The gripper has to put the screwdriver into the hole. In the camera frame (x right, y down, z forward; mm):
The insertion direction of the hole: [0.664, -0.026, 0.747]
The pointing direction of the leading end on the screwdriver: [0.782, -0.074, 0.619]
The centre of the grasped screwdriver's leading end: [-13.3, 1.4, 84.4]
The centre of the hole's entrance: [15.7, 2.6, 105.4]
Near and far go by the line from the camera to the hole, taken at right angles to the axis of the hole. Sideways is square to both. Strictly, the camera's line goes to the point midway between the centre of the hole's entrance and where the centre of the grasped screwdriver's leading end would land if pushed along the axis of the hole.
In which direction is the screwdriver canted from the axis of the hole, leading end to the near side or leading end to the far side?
near side
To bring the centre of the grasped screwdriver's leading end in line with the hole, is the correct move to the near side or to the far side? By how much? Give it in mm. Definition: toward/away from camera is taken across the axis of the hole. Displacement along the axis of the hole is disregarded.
8 mm to the near side
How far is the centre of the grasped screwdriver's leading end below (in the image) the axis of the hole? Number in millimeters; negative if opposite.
-3
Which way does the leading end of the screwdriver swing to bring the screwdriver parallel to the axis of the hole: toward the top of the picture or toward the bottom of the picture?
down
